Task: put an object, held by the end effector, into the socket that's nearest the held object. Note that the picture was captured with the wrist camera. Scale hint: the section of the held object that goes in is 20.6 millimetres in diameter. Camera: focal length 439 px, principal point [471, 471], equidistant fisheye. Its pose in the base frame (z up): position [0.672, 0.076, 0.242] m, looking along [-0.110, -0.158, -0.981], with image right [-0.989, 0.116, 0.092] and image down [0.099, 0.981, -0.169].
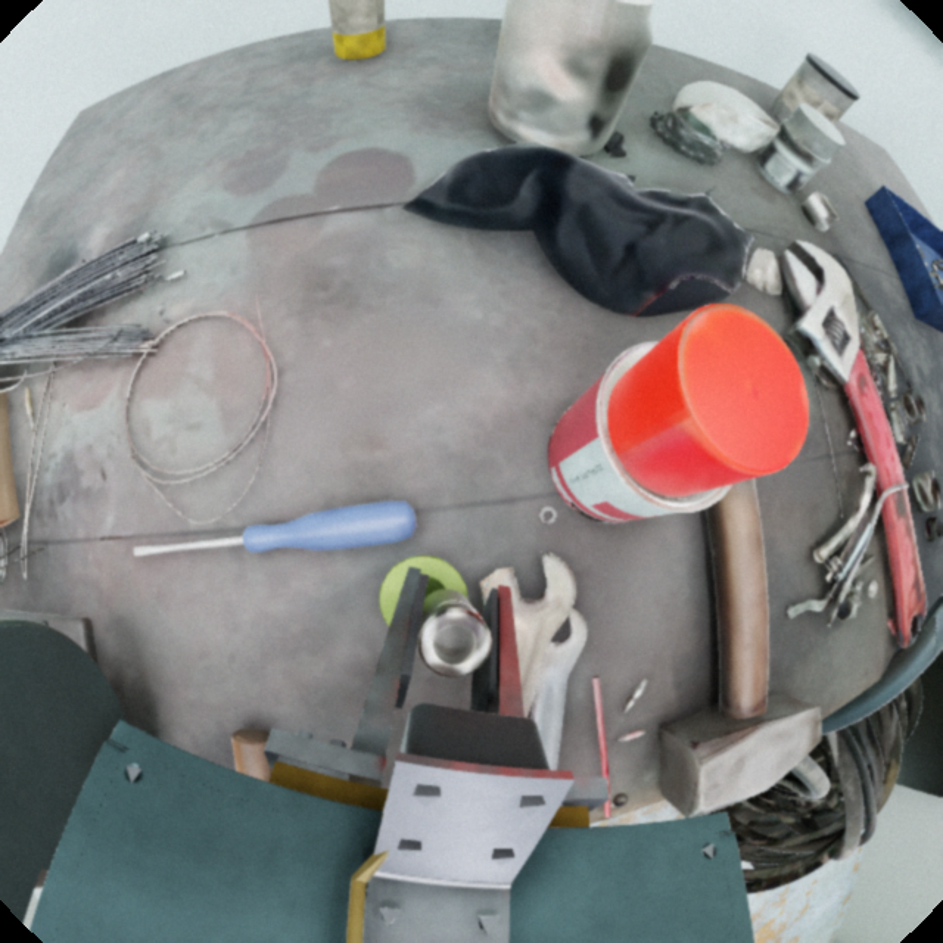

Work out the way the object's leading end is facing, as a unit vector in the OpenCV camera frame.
[-0.12, 0.12, 0.98]
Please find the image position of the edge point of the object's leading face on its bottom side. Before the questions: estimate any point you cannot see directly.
[446, 639]
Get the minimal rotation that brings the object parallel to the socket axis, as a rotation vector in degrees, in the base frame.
[3, 1, 0]
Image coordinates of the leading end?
[446, 614]
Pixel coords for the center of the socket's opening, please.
[423, 600]
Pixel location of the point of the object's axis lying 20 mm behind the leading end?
[450, 625]
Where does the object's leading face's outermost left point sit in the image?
[419, 614]
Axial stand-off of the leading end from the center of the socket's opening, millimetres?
Hard to tell when looking along the axis: probably 2 to 22 mm. A side view would help.
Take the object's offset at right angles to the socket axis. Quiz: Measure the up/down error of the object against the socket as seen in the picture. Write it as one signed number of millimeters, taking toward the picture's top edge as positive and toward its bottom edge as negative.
-3 mm
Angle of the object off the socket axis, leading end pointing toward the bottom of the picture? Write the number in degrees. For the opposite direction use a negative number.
-3
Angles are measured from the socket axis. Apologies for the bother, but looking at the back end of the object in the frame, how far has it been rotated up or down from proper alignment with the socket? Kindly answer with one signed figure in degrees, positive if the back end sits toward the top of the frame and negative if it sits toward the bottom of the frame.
-3°
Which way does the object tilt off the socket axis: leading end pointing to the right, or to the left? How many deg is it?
2° left
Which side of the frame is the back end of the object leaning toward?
Right
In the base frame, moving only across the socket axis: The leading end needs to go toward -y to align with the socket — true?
Yes
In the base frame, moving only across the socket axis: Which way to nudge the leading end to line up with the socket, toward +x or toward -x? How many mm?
9 mm +x
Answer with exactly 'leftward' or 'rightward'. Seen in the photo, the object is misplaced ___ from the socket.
rightward
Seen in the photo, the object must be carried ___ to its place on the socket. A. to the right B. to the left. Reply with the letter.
B
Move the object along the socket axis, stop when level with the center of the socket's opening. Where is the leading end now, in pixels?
[444, 607]
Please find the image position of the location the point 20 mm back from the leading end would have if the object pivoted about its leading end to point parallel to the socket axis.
[448, 623]
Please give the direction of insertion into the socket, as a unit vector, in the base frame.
[0.00, 0.00, -1.00]
